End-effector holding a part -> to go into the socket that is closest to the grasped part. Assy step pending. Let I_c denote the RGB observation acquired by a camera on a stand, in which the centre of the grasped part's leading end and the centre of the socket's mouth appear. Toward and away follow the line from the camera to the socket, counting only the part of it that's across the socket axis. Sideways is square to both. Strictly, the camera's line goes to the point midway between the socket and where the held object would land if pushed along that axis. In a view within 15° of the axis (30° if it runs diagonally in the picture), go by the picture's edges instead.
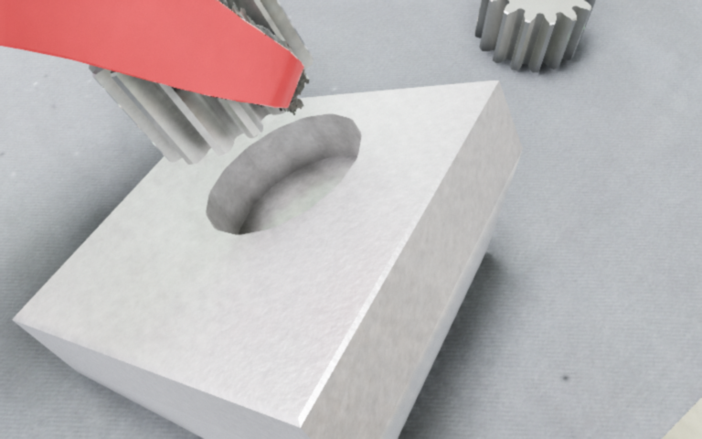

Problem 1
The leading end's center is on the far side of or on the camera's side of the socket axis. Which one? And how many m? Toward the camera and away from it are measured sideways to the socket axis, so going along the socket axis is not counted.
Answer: camera's side, 0.0003 m

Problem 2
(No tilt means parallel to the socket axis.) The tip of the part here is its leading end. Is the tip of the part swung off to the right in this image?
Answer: Yes.

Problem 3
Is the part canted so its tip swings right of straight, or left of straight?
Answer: Right

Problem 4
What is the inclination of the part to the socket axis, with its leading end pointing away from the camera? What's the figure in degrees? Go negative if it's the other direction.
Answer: 2

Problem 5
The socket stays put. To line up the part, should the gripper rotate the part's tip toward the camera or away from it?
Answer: Rotate the tip 2° toward the camera.
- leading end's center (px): (236, 101)
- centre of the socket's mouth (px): (281, 169)
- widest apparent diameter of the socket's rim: 175 px
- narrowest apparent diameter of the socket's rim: 85 px
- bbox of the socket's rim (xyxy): [206, 113, 360, 233]
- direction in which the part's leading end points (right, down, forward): [0.46, 0.65, 0.61]
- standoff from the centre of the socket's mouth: 0.0219 m
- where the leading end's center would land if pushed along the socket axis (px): (281, 170)
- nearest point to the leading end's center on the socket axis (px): (236, 101)
